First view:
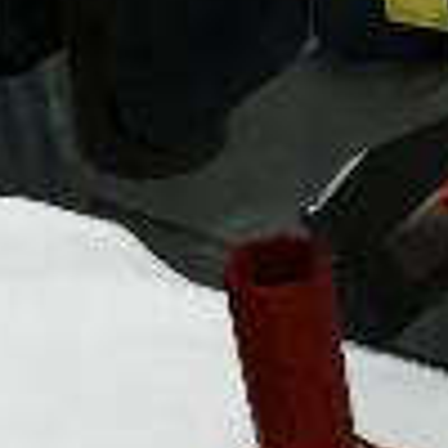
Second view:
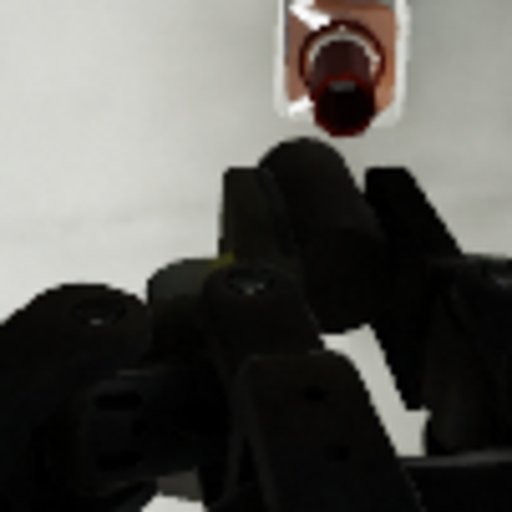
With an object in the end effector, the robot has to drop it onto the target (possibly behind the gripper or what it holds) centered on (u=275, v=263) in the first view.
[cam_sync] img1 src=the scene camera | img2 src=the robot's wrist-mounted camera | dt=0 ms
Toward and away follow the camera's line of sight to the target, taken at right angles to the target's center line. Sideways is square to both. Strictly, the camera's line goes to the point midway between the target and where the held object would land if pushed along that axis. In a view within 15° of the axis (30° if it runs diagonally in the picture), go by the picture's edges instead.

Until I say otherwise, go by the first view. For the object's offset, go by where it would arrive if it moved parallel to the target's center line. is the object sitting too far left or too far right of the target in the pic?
too far left
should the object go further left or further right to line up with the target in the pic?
further right
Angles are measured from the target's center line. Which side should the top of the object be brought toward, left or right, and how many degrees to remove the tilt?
Left, 6°
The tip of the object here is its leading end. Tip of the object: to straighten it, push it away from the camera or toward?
Toward
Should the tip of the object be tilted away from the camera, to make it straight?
No
